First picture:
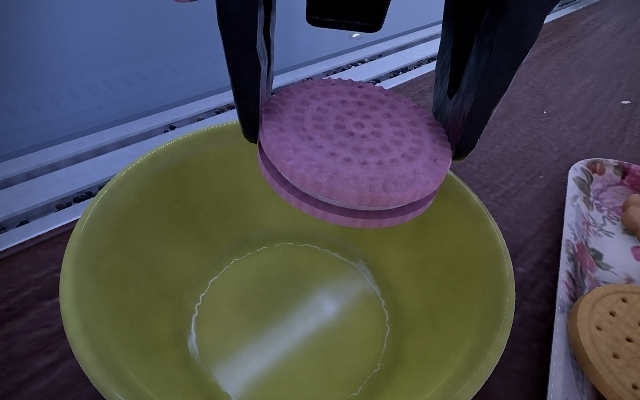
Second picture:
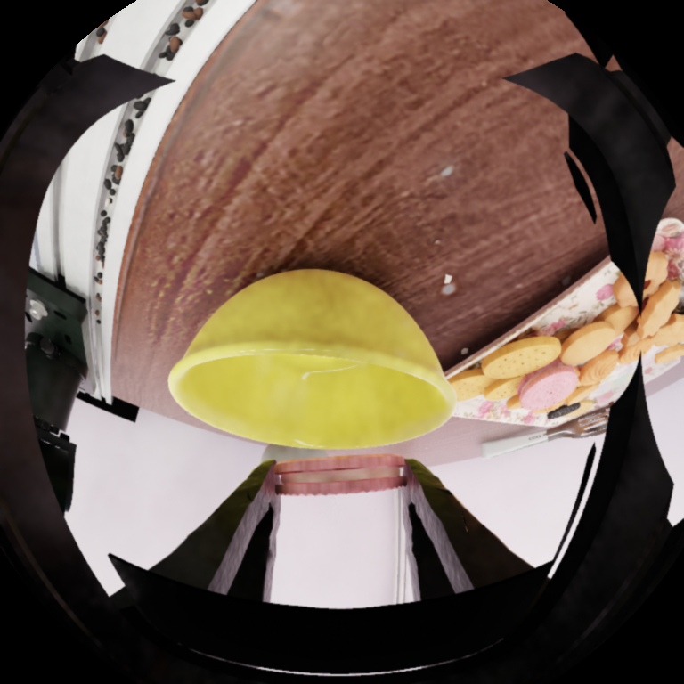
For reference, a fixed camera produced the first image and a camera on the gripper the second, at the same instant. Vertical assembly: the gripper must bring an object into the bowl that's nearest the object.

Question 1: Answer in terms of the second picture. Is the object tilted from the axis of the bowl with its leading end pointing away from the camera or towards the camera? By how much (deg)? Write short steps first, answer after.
If it were straight, the object would be seen about 82° from end-on
It's seen about 85° from end-on
Its back end leans 85 - 82 = 3° away from the camera, so its leading end points towards the camera
Answer: 3° towards
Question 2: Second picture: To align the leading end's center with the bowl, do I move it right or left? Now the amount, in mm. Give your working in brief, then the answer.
Leading end at (339, 462), bowl at (310, 423)
Gap along the axis ≈ 17.0 mm
Pushed straight in, it lands at (340, 419)
Its miss has a component of 29.8 px right
Scale that way ≈ 2.51 px/mm
Offset = 29.8 / 2.51 = 11.9 mm
Answer: 11.9 mm left
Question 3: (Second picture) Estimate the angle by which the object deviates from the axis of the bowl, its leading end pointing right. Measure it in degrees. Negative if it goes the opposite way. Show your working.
Leading end at (339, 462)
10 mm back along its center line: (341, 488)
If it were straight, that would be at (338, 489)
The difference has a component of 2.5 px right
At about 2.78 px/mm, that's 2.5 / 2.78 = 0.9 mm
Its back end leans asin(0.9 / 10) = 5° that way, so its leading end points left
Answer: -5
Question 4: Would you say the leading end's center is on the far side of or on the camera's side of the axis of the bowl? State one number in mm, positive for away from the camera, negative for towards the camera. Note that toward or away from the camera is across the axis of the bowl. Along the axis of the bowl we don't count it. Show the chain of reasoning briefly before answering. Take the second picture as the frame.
The second picture: leading end at (339, 462), bowl at (310, 423)
The first picture: leading end at (348, 162), bowl at (297, 222)
Let g be the gap along the axis, d the offset away from the second picture's camera, and s the offset to the right in the second picture
s ≈ 11.9 mm
In the second picture it looks 14.1 mm out along the axis: 0.96 g + 0.27 d - 0.01 s = 14.1
In the first picture it looks 16.4 mm out along the axis: 0.71 g - 0.7 d - 0.08 s = 16.4
Solving: g = 16.9 mm, d = -7.6 mm
Answer: -7.6
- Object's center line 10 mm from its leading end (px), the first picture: (357, 130)
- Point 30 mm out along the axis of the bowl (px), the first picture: (301, 128)
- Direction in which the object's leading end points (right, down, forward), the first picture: [-0.16, 0.70, 0.69]
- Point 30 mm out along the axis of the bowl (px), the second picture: (306, 495)
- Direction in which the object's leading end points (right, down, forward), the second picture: [-0.07, -0.86, 0.50]
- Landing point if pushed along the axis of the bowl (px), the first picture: (341, 209)
